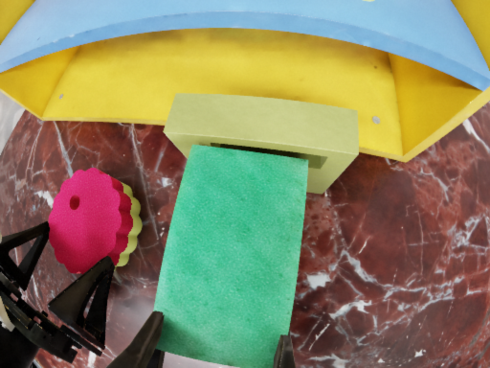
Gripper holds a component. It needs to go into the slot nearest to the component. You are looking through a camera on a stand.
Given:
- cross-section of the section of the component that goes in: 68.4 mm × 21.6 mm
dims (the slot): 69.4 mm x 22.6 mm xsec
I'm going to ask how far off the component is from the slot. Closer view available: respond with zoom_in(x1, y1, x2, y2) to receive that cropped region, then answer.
zoom_in(190, 78, 480, 368)
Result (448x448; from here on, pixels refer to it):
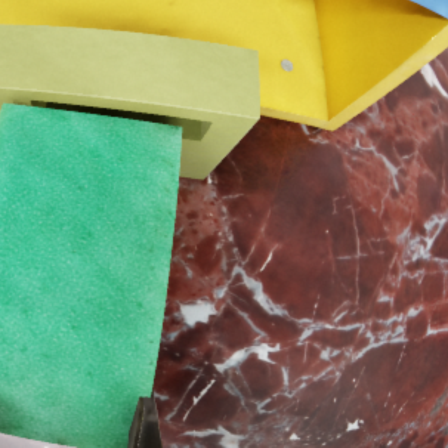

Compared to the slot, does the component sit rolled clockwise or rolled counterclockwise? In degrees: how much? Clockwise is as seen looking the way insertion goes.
Clockwise, 4°

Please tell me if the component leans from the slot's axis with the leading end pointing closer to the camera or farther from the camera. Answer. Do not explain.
Farther

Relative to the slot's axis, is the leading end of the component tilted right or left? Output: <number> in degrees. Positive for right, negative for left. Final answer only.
0
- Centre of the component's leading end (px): (91, 126)
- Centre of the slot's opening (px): (120, 120)
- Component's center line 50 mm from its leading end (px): (69, 252)
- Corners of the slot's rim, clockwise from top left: (29, 99), (213, 121), (201, 141), (41, 121)
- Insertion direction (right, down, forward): [0.16, -0.96, 0.24]
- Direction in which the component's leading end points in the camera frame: [0.16, -0.92, 0.36]
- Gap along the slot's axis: 4 mm
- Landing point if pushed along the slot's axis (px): (92, 117)
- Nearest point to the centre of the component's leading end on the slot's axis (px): (119, 129)
